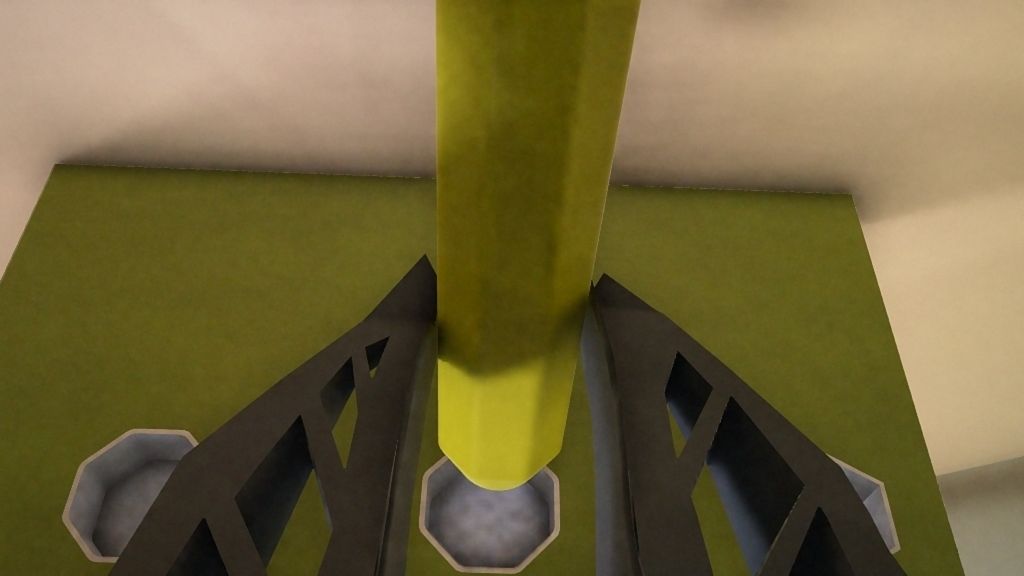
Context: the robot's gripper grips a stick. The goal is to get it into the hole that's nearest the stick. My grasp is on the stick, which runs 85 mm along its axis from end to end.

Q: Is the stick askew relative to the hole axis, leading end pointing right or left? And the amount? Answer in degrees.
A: 1° left
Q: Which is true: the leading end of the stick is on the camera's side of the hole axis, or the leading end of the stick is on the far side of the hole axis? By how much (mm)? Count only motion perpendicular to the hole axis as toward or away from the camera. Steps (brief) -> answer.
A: Leading end at [498, 454], hole at [490, 503]
Gap along the axis ≈ 19.5 mm
Pushed straight in, it lands at [495, 504]
Its miss has a component of 1.4 px towards the camera
Scale that way ≈ 5.72 px/mm
Offset = 1.4 / 5.72 = 0.2 mm
Final answer: 0.2 mm to the camera's side
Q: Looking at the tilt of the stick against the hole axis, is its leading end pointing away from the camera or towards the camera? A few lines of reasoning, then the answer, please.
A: If it were straight, the stick would be seen about 25° from end-on
It's seen about 33° from end-on
Its rear end leans 33 - 25 = 8° away from the camera, so its leading end points towards the camera
Final answer: towards
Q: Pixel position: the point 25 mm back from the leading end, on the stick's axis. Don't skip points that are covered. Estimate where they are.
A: [507, 346]
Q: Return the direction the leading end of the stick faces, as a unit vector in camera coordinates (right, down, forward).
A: [-0.06, 0.69, 0.72]
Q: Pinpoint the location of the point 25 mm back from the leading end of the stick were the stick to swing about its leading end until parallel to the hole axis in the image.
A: [503, 368]
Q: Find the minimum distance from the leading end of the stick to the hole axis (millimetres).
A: 0.8
